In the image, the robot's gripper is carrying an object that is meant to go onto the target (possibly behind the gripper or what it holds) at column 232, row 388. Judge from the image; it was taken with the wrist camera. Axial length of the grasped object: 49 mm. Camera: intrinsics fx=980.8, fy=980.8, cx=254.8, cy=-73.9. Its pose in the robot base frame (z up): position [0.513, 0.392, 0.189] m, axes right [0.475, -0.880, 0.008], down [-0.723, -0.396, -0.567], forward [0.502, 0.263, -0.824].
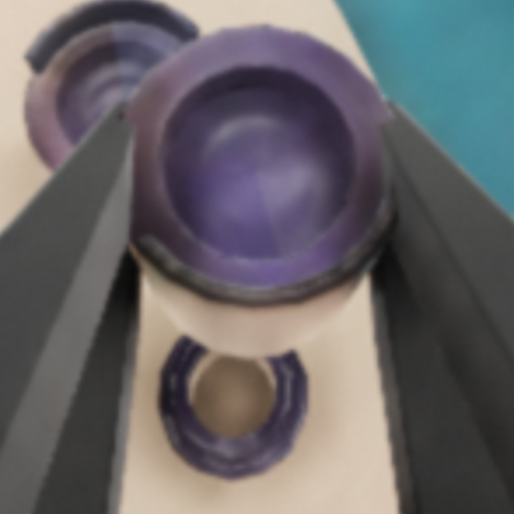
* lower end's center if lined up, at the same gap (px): (229, 342)
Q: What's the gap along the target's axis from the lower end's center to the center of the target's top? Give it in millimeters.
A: Can't tell exactly from nearly end-on: probably 22 to 40 mm. A look from the side would settle it.
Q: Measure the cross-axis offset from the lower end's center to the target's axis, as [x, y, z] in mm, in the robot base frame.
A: [-13.2, -3.8, 0.0]
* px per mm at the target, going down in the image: 6.7
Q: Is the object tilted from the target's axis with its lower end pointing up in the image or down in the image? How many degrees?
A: 6° up
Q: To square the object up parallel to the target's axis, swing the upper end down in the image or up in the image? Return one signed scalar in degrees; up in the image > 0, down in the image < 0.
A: 6
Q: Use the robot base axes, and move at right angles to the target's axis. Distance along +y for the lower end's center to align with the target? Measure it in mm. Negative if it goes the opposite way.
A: -3.8
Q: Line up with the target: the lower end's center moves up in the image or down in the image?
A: down
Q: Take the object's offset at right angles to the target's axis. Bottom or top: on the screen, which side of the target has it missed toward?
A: top
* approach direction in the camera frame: [-0.01, 0.57, 0.82]
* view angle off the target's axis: 9°
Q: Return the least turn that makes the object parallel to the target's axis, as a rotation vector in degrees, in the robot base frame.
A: [-3, 5, 0]
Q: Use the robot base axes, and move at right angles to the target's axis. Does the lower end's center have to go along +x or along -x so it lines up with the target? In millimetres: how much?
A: 13.2 mm -x
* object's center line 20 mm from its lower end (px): (254, 209)
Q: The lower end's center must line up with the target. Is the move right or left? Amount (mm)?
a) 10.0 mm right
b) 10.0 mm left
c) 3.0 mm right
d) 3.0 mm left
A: d
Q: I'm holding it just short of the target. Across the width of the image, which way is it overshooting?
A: To the right.
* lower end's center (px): (252, 241)
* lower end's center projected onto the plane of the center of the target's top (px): (251, 302)
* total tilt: 6°
